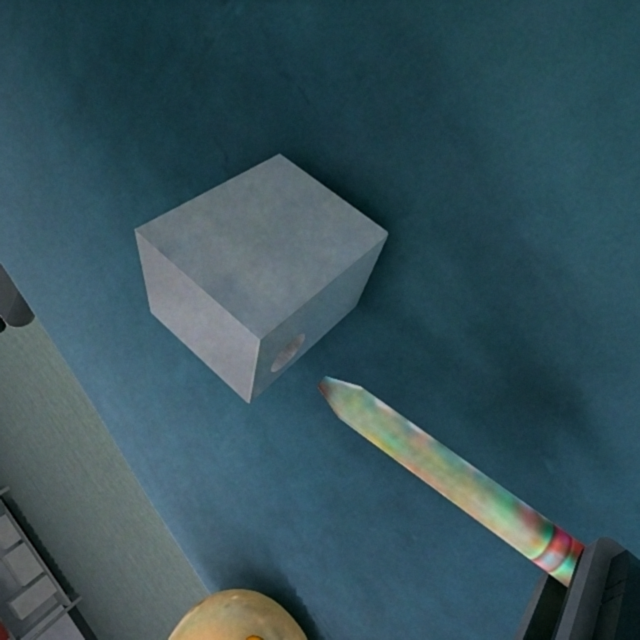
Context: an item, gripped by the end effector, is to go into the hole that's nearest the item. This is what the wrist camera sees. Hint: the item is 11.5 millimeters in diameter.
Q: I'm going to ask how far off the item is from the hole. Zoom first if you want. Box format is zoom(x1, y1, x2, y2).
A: zoom(220, 300, 410, 490)
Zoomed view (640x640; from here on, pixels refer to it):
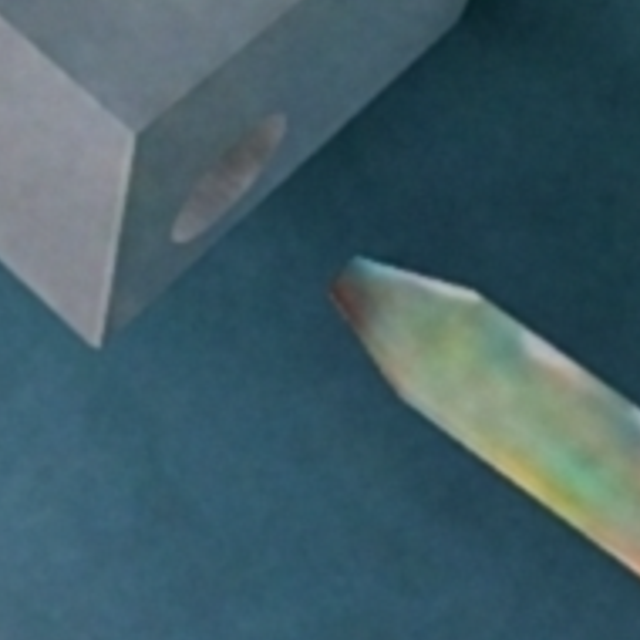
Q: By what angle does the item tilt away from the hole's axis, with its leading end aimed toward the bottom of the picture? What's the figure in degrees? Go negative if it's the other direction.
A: +5.0
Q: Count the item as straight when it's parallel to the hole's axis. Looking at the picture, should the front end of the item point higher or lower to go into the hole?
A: higher
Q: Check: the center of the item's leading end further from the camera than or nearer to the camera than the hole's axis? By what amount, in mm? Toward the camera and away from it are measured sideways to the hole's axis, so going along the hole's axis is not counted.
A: further, 4.5 mm
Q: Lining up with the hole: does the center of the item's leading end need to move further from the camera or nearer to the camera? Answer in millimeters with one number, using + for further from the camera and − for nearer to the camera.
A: -4.5
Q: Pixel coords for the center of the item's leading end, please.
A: (341, 274)
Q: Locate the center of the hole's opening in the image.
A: (230, 178)
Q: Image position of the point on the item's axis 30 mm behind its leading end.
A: (617, 474)
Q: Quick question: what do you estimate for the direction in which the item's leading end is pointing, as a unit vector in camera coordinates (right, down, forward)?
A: [-0.80, -0.55, 0.25]
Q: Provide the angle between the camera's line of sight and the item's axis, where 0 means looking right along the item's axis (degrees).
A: 80.5°
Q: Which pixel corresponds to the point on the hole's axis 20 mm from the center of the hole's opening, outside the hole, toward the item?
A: (396, 322)
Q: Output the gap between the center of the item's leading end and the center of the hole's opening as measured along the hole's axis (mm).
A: 12.8 mm
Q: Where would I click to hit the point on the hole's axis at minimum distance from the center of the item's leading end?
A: (335, 269)
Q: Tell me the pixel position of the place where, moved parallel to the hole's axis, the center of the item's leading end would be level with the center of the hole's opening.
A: (239, 185)
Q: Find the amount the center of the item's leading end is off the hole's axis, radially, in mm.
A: 4.5 mm
